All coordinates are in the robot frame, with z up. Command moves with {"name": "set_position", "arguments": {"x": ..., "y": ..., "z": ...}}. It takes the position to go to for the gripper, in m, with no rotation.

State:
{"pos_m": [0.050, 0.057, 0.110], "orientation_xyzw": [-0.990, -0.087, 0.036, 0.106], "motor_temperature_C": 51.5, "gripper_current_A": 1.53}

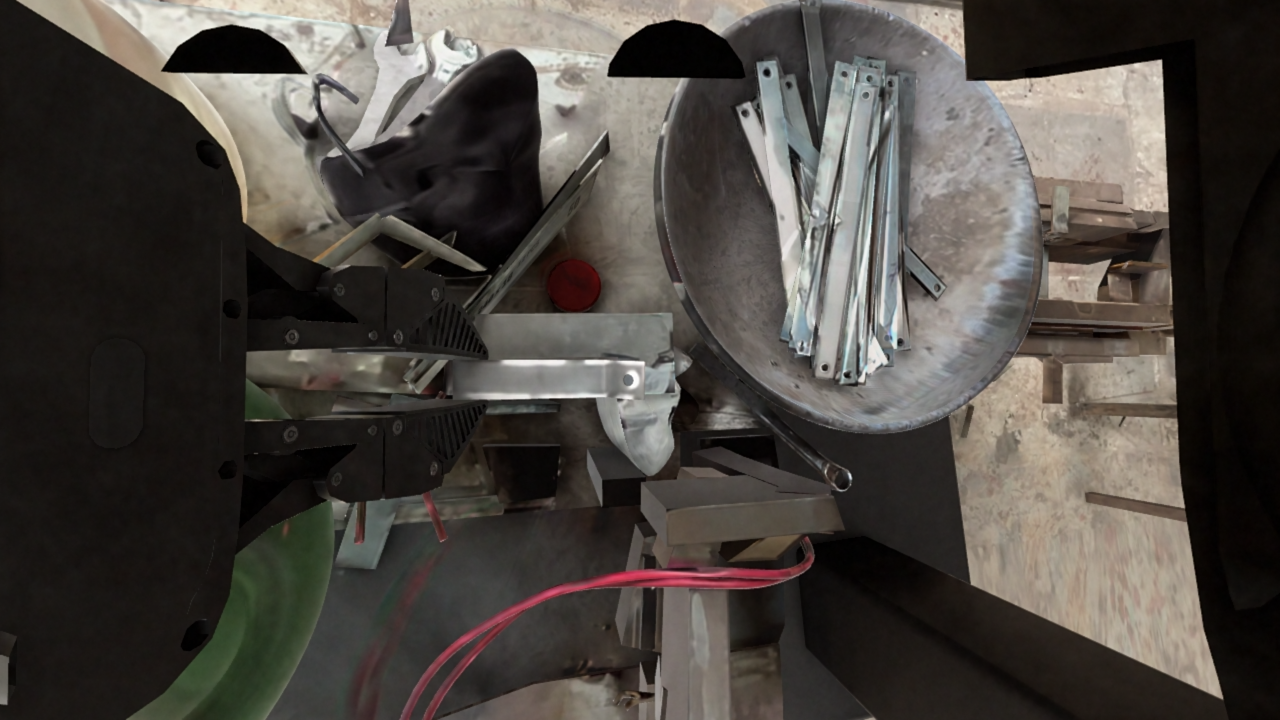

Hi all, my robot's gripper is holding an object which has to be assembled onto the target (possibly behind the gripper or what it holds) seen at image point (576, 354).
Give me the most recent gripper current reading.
1.53 A
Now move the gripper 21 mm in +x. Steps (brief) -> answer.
Now at [0.050, 0.057, 0.110]
Move by [0.021, 0.000, 0.000]
x: 0.050 + 0.021 = 0.071
y: 0.057 + 0.000 = 0.057
z: 0.110 + 0.000 = 0.110
So: {"name": "set_position", "arguments": {"x": 0.071, "y": 0.057, "z": 0.110}}
